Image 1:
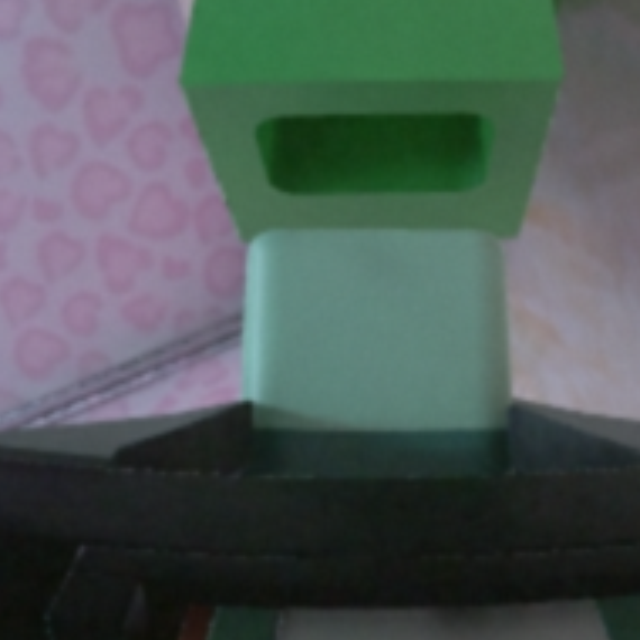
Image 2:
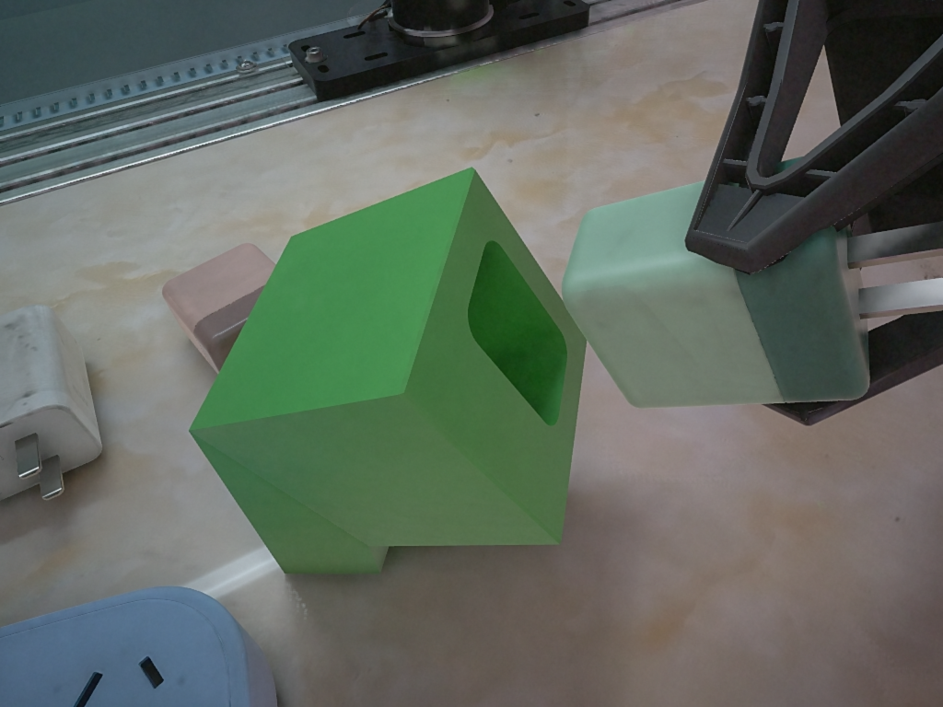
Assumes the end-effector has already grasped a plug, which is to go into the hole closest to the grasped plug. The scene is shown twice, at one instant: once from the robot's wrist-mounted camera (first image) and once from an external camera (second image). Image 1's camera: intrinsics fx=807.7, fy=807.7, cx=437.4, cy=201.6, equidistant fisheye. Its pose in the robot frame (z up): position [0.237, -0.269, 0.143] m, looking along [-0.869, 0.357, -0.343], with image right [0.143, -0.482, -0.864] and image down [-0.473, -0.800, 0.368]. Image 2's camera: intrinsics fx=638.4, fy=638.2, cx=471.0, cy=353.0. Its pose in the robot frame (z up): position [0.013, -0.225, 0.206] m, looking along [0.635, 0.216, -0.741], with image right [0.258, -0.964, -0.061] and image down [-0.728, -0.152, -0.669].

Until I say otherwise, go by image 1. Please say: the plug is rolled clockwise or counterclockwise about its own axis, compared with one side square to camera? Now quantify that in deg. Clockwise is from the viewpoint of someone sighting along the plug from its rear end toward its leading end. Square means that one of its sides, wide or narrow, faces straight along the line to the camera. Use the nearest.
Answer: 0°

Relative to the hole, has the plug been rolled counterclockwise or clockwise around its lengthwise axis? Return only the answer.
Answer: clockwise

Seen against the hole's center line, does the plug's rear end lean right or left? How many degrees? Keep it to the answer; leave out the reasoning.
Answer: 1° left

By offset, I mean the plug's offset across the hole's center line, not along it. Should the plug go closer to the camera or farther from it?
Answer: Farther

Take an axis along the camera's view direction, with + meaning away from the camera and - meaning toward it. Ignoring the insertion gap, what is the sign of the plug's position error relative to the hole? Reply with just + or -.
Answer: -

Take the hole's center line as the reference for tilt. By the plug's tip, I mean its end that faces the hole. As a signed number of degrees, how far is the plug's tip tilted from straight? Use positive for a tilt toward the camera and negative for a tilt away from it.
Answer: +6°

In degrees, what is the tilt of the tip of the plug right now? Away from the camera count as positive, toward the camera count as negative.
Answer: -6°
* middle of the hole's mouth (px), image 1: (375, 156)
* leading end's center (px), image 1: (376, 251)
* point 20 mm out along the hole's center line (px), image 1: (376, 256)
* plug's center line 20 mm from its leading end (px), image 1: (376, 368)
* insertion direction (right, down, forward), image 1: [-0.04, -0.88, 0.47]
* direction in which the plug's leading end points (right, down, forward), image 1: [-0.02, -0.92, 0.38]
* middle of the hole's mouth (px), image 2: (523, 336)
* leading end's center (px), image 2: (606, 314)
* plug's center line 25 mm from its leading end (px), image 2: (728, 297)
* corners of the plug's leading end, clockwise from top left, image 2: (580, 204), (648, 327), (631, 415), (551, 296)
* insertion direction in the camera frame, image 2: [-0.83, 0.17, 0.53]
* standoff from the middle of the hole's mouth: 19.9 mm
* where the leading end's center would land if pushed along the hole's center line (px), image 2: (525, 331)
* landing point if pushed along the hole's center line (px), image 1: (376, 152)

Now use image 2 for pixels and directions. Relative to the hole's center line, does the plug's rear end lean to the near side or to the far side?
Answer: near side

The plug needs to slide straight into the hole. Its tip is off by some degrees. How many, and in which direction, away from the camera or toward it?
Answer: 5 degrees, away from the camera.

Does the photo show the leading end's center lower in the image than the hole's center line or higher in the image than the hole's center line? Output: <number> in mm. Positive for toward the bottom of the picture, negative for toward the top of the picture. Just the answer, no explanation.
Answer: -1.1

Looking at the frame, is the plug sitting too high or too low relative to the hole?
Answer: Too high
